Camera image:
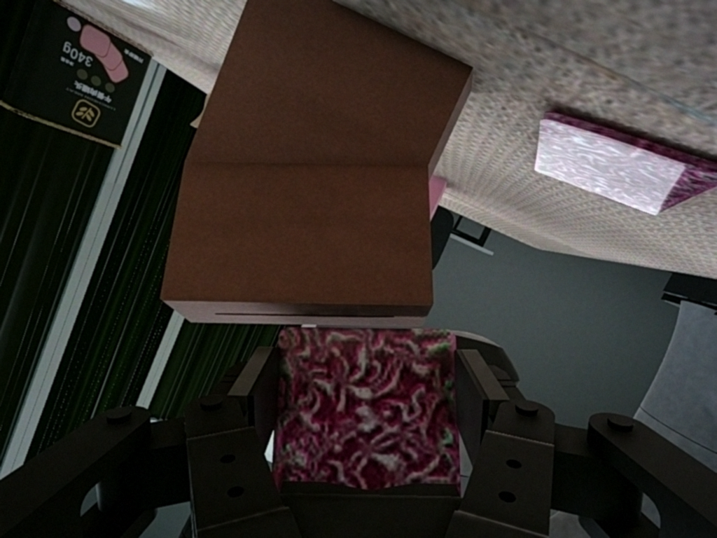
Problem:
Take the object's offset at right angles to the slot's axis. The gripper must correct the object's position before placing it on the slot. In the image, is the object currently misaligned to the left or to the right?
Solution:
To the right
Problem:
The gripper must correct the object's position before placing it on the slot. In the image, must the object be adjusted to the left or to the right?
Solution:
To the left
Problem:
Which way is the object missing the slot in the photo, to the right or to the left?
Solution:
It's missing it to the right.
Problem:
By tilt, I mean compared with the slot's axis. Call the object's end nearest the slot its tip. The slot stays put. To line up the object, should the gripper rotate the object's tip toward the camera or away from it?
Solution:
Rotate the tip 7° away from the camera.
